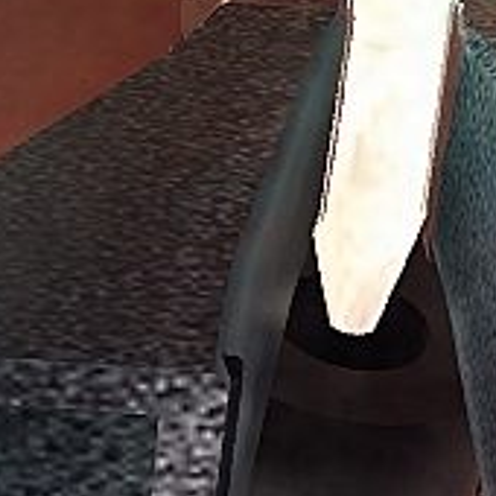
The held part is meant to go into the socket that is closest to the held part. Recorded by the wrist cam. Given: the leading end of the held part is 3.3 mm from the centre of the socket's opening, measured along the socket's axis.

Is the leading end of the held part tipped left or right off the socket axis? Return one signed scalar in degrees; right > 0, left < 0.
6

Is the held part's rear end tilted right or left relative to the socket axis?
left

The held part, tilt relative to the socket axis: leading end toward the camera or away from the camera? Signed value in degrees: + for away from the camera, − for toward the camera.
-7

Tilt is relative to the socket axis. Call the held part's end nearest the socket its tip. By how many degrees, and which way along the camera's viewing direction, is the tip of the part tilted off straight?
7° toward the camera

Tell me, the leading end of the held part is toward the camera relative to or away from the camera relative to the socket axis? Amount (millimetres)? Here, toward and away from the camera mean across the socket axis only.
toward, 5.1 mm

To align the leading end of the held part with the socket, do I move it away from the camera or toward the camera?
away
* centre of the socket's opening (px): (351, 321)
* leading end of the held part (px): (352, 323)
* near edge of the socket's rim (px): (339, 366)
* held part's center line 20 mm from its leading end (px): (383, 81)
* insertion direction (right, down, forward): [-0.24, 0.86, 0.44]
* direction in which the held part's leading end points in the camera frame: [-0.14, 0.93, 0.34]
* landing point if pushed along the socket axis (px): (343, 358)
